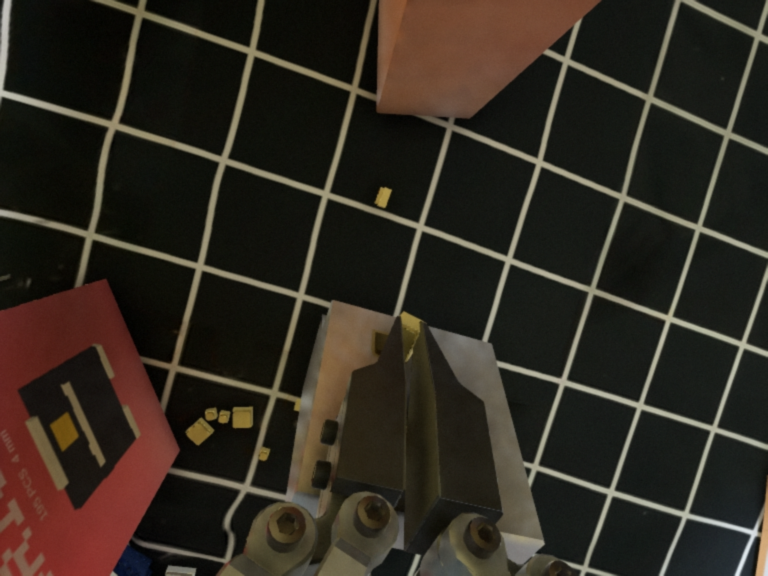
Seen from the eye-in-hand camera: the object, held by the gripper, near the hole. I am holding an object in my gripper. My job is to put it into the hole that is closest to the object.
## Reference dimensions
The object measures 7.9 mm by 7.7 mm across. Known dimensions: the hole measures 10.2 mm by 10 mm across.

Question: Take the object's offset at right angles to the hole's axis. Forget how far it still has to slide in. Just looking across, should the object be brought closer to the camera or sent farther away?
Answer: farther away
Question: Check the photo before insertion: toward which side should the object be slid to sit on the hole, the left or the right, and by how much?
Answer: The left, 3 mm
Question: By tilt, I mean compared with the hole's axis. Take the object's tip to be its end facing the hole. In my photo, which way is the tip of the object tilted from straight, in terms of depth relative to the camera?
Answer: Toward the camera
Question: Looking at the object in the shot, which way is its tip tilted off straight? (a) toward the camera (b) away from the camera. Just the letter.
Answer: a
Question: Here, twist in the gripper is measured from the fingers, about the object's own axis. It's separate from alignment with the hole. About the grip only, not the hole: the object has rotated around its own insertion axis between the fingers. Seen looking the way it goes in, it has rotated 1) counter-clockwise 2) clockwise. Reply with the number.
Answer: 2
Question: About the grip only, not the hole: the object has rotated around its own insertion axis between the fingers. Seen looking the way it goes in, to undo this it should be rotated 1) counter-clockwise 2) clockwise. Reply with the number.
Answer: 1
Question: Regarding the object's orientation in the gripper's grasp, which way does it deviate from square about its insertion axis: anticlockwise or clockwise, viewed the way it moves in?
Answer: Clockwise
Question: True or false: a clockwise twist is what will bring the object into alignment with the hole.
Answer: False
